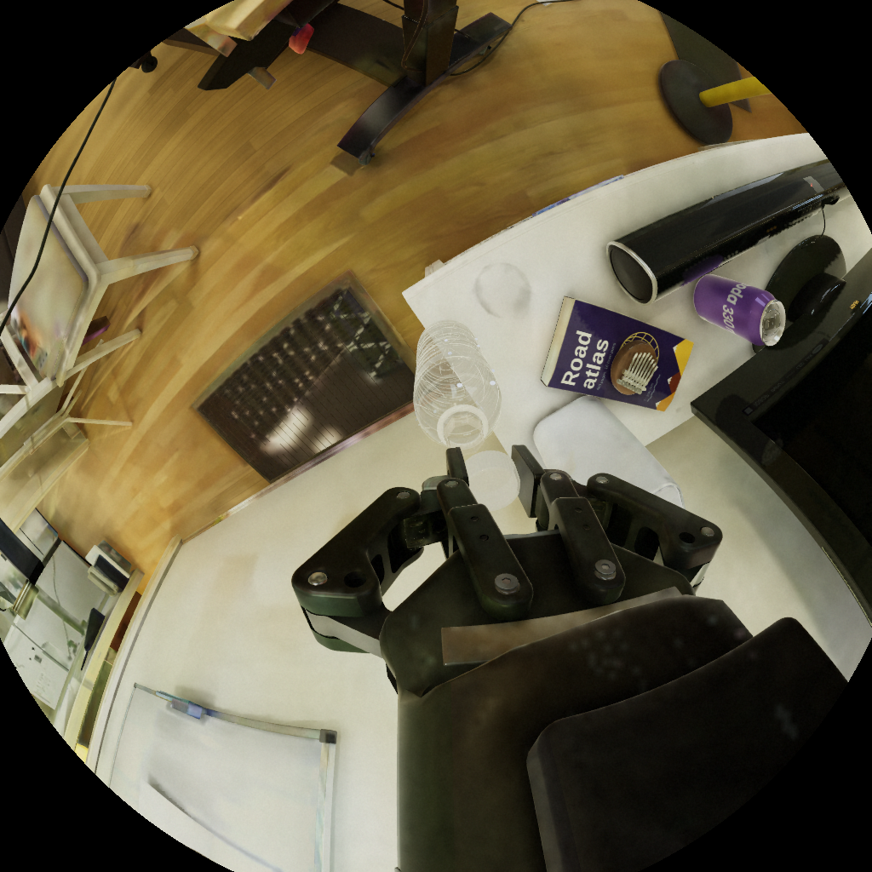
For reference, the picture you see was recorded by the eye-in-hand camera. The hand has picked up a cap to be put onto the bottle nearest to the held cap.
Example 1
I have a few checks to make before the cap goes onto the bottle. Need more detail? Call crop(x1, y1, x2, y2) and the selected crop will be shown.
crop(410, 400, 530, 520)
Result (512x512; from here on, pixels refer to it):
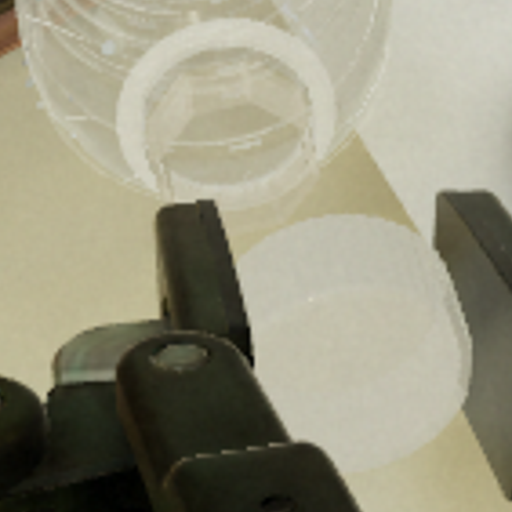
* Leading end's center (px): [332, 313]
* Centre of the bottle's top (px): [235, 168]
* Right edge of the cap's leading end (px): [451, 286]
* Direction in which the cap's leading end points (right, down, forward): [-0.03, -0.53, 0.85]
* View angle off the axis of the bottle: 34°
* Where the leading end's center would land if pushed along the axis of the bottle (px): [296, 164]
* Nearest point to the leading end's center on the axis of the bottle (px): [263, 318]
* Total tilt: 0°
